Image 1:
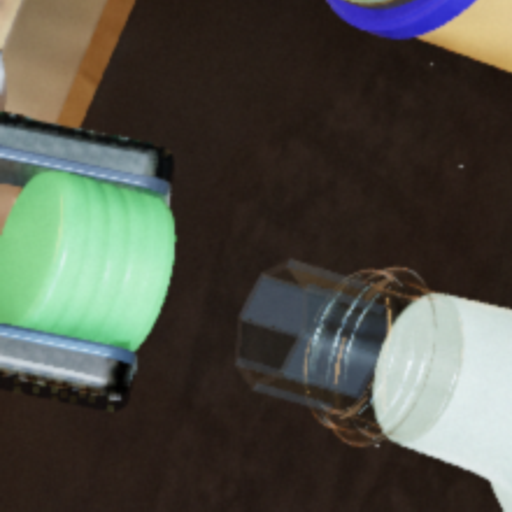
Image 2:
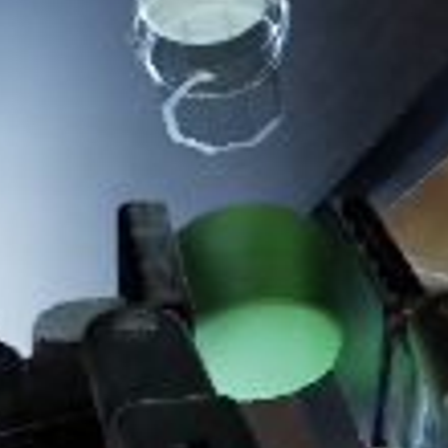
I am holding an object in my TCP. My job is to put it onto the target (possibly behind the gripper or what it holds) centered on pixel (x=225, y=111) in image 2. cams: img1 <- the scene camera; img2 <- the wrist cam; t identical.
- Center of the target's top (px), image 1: [271, 324]
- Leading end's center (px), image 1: [136, 278]
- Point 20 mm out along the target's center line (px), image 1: [159, 290]
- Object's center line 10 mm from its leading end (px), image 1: [74, 261]
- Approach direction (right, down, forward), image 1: [0.78, 0.29, 0.56]
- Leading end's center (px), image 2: [244, 257]
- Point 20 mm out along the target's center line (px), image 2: [240, 211]
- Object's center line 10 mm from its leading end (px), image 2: [252, 311]
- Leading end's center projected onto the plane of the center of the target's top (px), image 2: [223, 125]
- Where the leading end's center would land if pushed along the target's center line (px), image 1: [283, 322]

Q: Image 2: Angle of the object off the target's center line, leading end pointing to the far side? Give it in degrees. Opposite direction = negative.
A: +5.7

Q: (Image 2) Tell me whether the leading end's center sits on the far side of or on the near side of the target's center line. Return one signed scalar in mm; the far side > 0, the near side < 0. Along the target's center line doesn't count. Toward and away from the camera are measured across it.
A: +3.3

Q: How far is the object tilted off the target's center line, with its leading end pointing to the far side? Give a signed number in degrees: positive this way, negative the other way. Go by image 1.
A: -5.5

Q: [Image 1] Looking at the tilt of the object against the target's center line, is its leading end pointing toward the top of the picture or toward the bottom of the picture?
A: Up

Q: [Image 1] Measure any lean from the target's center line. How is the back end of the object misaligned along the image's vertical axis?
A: Tilted down
